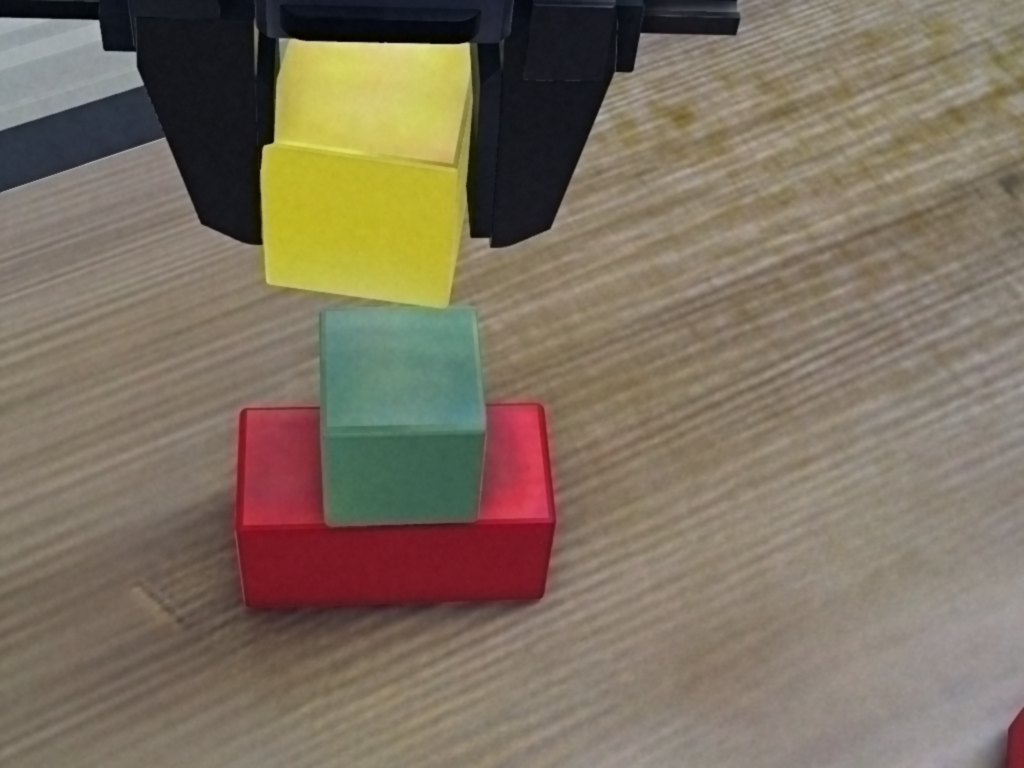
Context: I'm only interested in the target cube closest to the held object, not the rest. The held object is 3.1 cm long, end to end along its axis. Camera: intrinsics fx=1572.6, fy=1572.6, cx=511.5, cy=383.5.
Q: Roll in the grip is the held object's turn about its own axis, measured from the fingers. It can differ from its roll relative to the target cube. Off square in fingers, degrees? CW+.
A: +10.1°

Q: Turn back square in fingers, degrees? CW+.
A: -10.1°

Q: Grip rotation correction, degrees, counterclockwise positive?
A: +10.1°

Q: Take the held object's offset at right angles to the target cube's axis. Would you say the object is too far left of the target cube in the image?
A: Yes

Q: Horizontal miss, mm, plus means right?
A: -5.3 mm

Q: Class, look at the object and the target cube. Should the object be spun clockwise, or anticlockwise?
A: anticlockwise

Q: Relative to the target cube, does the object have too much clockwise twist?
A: Yes.

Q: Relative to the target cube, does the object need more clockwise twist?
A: No.

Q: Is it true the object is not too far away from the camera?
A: No

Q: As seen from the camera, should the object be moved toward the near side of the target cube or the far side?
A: near

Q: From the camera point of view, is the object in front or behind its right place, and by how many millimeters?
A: Behind, 0.9 mm
